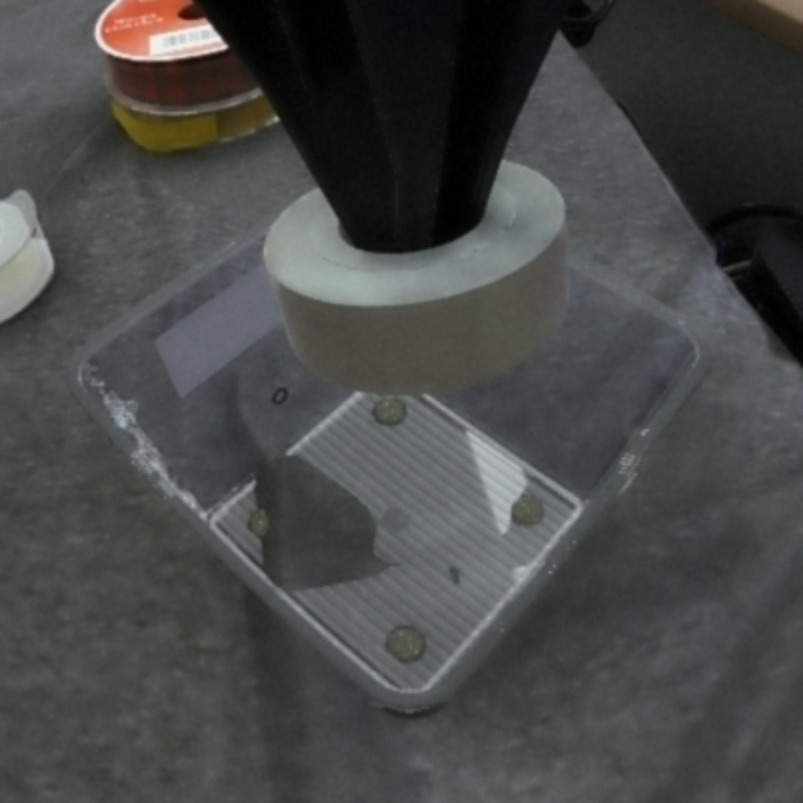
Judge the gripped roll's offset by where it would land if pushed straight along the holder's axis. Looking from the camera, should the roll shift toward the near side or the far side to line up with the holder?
Near side

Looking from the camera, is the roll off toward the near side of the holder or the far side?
Far side

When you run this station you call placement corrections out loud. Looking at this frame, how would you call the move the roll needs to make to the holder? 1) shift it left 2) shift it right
1

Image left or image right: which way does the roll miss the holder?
Image right

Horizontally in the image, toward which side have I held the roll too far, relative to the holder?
The right.

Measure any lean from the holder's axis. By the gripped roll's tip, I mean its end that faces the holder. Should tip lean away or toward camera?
away

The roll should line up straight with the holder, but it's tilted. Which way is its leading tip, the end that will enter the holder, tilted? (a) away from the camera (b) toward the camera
b

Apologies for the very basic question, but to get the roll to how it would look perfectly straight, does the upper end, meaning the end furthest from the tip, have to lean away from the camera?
No

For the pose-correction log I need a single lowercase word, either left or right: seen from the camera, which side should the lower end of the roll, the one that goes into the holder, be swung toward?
left

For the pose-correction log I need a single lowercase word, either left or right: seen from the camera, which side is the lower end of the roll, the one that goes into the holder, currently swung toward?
right

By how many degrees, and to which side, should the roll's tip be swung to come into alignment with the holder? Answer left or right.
9.4 degrees, left
